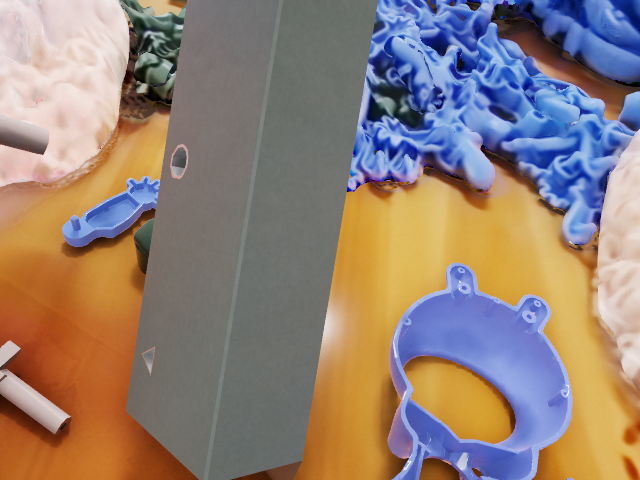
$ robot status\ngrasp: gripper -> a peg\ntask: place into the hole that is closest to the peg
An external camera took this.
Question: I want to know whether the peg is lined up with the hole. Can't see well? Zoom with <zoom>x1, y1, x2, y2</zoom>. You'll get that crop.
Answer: <zoom>0, 20, 250, 270</zoom>
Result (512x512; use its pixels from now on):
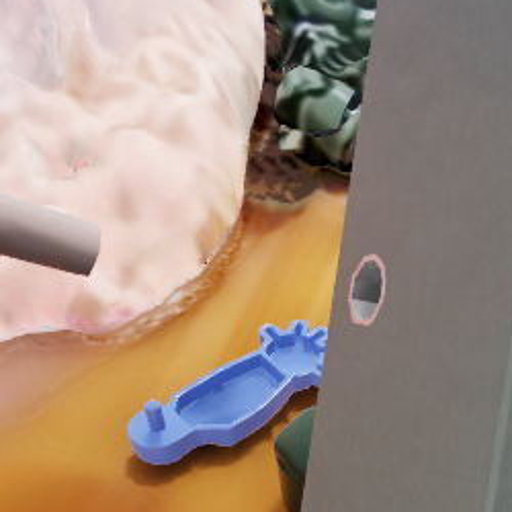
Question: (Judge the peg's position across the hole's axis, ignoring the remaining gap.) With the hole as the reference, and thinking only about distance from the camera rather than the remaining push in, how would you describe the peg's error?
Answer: Further from the camera than the target
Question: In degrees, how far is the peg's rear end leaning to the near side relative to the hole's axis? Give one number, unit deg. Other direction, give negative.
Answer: 3
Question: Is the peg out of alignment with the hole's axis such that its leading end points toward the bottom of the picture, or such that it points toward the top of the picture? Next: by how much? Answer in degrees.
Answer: 5° down
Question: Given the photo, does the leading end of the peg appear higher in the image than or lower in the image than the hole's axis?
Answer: Lower
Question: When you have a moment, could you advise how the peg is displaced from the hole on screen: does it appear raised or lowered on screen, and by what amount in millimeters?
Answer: Lowered, 2.1 mm
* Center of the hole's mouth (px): (366, 290)
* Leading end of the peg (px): (89, 251)
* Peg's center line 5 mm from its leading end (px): (40, 237)
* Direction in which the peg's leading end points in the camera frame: [0.66, 0.17, 0.73]
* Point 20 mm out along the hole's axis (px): (211, 257)
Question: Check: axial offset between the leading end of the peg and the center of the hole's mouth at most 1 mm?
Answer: No
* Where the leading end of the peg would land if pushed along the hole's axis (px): (357, 305)
